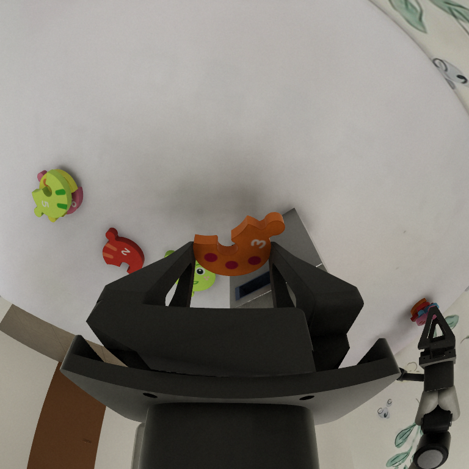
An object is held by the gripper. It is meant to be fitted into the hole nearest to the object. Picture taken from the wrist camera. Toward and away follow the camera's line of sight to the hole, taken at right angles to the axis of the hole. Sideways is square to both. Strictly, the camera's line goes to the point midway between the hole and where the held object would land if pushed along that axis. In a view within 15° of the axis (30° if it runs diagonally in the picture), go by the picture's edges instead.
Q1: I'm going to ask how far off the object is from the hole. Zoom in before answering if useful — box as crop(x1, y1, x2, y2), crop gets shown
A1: crop(190, 210, 320, 340)
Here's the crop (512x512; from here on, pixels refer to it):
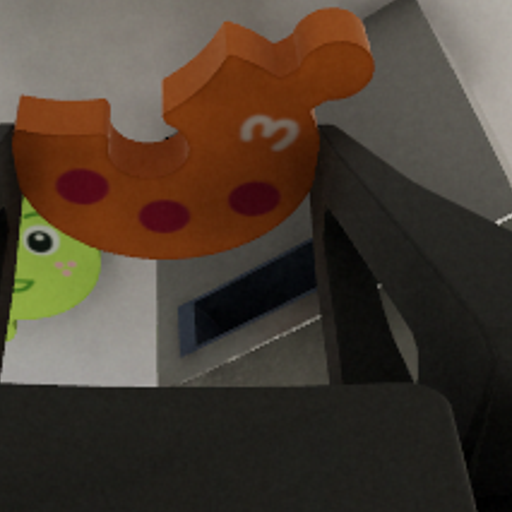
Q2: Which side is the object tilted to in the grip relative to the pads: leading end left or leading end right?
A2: Right
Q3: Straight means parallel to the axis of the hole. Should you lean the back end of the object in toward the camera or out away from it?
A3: away
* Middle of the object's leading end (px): [246, 225]
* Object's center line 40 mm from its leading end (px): [106, 90]
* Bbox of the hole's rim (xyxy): [193, 197, 406, 346]
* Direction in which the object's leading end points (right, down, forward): [0.58, 0.60, 0.56]
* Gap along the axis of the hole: 16 mm
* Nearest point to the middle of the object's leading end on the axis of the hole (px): [247, 223]
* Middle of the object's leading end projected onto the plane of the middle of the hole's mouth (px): [293, 275]
